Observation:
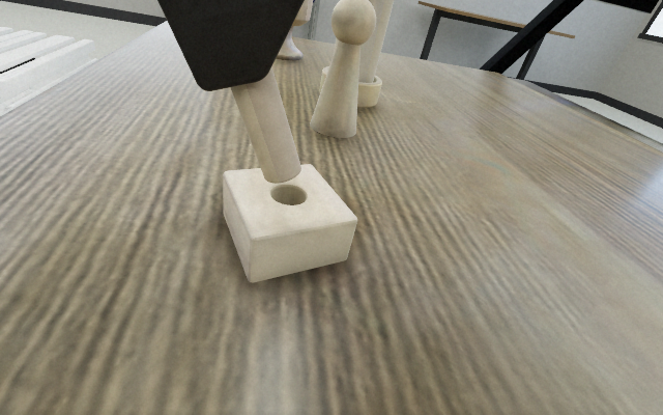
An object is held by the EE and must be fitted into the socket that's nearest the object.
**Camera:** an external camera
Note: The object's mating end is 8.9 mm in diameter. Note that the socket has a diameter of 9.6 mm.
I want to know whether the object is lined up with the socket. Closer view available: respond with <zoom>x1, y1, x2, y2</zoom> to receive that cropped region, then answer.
<zoom>170, 30, 440, 300</zoom>
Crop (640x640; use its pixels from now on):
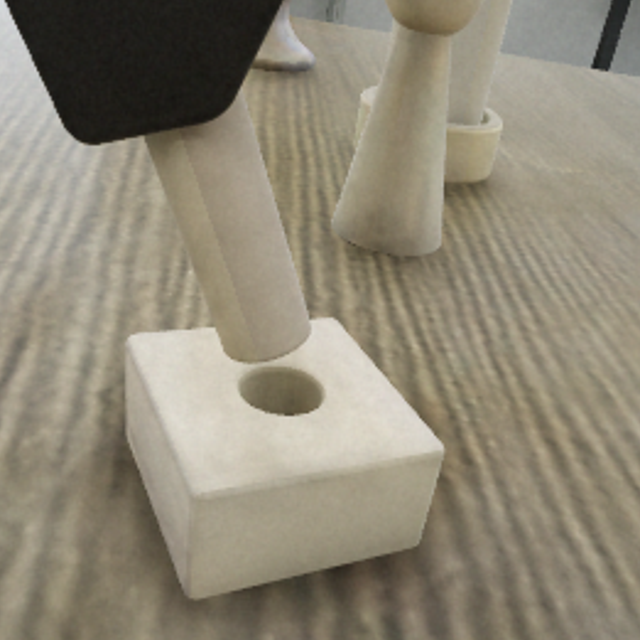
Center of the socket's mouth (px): [282, 387]
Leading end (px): [269, 341]
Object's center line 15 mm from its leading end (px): [221, 192]
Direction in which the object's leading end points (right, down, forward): [0.20, 0.80, 0.56]
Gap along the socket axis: 11.1 mm
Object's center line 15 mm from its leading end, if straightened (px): [285, 192]
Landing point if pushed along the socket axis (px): [258, 433]

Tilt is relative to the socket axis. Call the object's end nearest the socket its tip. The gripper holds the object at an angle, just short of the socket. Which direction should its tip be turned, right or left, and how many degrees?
Left, 22 degrees

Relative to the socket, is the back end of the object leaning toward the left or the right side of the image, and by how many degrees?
Toward the left side, 22 degrees

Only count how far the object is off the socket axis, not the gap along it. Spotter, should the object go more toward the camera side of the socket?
No

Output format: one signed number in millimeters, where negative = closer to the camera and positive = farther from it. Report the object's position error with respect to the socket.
-9.2
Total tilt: 22°
